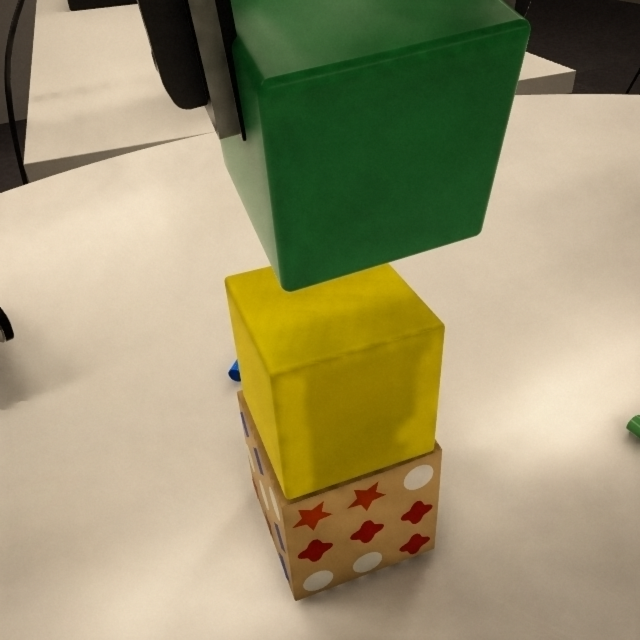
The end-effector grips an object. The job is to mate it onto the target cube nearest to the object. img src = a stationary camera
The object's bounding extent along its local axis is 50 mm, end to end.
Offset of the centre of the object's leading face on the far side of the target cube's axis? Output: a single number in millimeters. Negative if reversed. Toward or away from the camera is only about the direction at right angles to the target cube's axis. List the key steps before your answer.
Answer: Leading end at [346, 199], target cube at [327, 298]
Gap along the axis ≈ 33.2 mm
Pushed straight on, it lands at [348, 308]
Its miss has a component of 11.3 px to the near side
Scale that way ≈ 2.06 px/mm
Offset = 11.3 / 2.06 = 5.5 mm
So: -5.5

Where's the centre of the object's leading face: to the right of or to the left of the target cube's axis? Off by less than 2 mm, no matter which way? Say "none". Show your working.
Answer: Leading end at [346, 199], target cube at [327, 298]
Gap along the axis ≈ 33.2 mm
Pushed straight on, it lands at [348, 308]
Its miss has a component of 21.2 px right
Scale that way ≈ 3.55 px/mm
Offset = 21.2 / 3.55 = 6.0 mm
So: right

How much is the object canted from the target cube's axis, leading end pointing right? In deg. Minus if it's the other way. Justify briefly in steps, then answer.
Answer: Leading end at [346, 199]
30 mm back along its center line: [347, 89]
If it were straight, that would be at [343, 73]
The difference has a component of 2.7 px right
At about 4.7 px/mm, that's 2.7 / 4.7 = 0.6 mm
Its upper end leans asin(0.6 / 30) = 1° that way, so its leading end points left
So: -1

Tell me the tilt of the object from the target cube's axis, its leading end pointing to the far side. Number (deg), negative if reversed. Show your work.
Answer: If it were straight, the object would be seen about 64° from end-on
It's seen about 49° from end-on
Its upper end leans 64 - 49 = 15° to the near side, so its leading end points to the far side
So: 15

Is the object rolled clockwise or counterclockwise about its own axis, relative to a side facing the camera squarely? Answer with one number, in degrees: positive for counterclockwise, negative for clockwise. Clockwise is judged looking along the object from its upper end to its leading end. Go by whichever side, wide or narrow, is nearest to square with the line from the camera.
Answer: 23

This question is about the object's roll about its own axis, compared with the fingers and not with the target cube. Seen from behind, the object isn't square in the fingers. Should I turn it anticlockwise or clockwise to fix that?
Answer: clockwise
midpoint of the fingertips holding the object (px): [348, 97]
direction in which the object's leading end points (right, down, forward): [0.03, 0.62, 0.79]
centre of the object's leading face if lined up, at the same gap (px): [321, 190]
